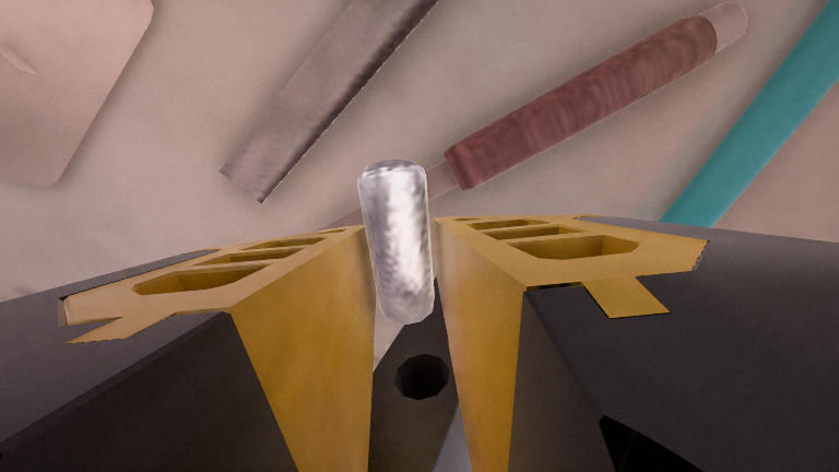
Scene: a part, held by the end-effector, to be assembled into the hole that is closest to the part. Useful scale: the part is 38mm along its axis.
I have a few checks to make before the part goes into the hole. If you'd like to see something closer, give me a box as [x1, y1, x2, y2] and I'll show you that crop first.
[220, 70, 600, 450]
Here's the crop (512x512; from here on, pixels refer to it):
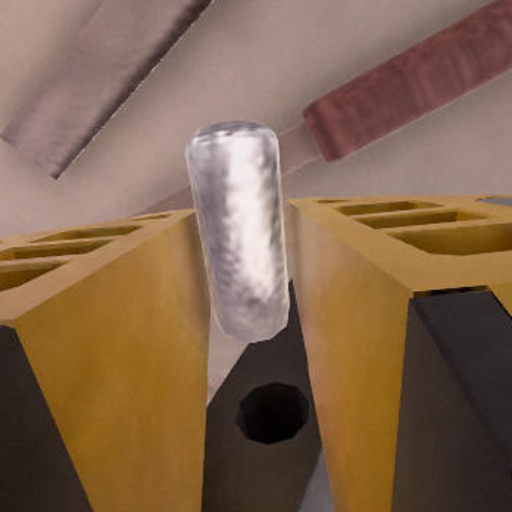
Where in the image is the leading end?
(254, 322)
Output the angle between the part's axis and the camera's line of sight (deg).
48°
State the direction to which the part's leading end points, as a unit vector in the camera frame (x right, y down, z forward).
[0.08, 0.86, 0.51]
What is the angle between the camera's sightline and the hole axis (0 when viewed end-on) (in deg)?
42°
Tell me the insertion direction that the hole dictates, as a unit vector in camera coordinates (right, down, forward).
[0.16, 0.88, 0.45]
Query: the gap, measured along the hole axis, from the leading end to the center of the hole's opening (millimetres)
18.0 mm
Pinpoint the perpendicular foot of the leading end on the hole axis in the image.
(256, 340)
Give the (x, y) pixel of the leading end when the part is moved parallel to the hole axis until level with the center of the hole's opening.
(269, 391)
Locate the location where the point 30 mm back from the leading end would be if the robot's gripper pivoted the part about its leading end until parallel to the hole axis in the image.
(221, 174)
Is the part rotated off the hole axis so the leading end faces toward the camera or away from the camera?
away
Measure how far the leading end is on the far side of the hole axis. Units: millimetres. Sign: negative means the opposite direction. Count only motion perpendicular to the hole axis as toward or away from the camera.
5.2
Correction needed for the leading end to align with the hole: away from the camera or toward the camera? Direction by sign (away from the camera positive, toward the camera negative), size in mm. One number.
-5.2
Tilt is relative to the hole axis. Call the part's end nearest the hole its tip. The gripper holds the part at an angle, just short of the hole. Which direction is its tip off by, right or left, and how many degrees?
Left, 4 degrees
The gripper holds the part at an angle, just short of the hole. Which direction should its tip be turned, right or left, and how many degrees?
Right, 4 degrees
